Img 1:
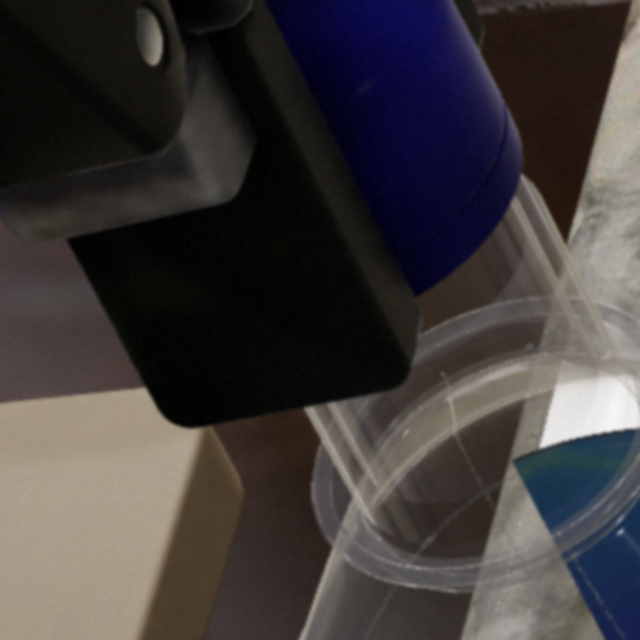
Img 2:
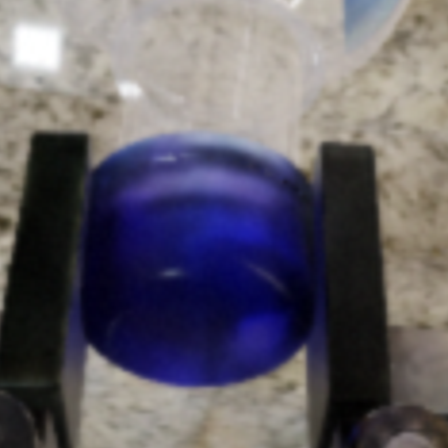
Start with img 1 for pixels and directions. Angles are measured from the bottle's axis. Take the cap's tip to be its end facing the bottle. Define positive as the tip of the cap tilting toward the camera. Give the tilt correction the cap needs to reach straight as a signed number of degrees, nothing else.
-2.9
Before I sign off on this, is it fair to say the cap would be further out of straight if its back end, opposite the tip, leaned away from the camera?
Yes
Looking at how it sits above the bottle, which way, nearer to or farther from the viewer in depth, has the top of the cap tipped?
Away from the viewer
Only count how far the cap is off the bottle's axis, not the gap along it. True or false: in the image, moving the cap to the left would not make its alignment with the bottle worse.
False
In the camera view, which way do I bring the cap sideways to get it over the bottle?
To the right
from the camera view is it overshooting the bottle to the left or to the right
to the left
